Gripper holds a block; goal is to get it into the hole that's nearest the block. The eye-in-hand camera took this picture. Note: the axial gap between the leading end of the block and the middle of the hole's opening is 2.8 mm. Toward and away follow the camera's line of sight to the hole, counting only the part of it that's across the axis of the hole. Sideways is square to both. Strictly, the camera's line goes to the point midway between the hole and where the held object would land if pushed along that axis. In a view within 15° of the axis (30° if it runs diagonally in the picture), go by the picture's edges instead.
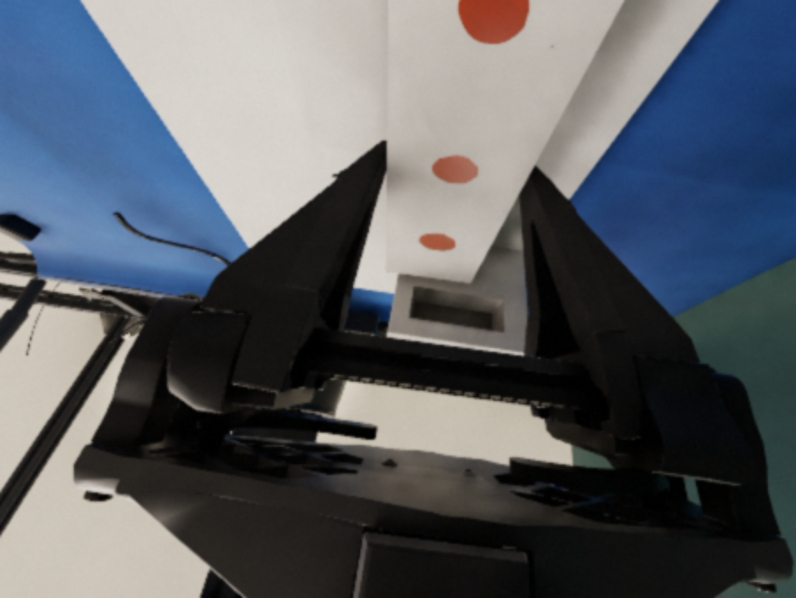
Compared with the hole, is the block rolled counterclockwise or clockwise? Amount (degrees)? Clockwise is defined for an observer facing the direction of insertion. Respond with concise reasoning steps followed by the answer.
Across its leading end, its midline runs from [387, 259] to [470, 271]
Matched to the hole, that would run from [387, 259] to [470, 272]
So it's rolled about 1° counterclockwise
Final answer: 1° counterclockwise

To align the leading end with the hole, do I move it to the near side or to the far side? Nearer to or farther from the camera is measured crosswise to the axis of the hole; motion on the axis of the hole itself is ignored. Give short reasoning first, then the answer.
Leading end at [429, 265], hole at [457, 308]
Gap along the axis ≈ 2.8 mm
Pushed straight in, it lands at [429, 267]
Its miss has a component of 25.3 px to the far side
Scale that way ≈ 1.52 px/mm
Offset = 25.3 / 1.52 = 16.6 mm
Final answer: near side

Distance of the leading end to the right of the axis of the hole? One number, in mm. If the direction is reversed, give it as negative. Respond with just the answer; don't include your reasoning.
-26.7
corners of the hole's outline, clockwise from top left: [413, 285], [503, 300], [504, 332], [409, 317]
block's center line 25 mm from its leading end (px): [433, 248]
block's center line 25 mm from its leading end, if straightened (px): [434, 248]
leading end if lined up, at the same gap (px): [458, 307]
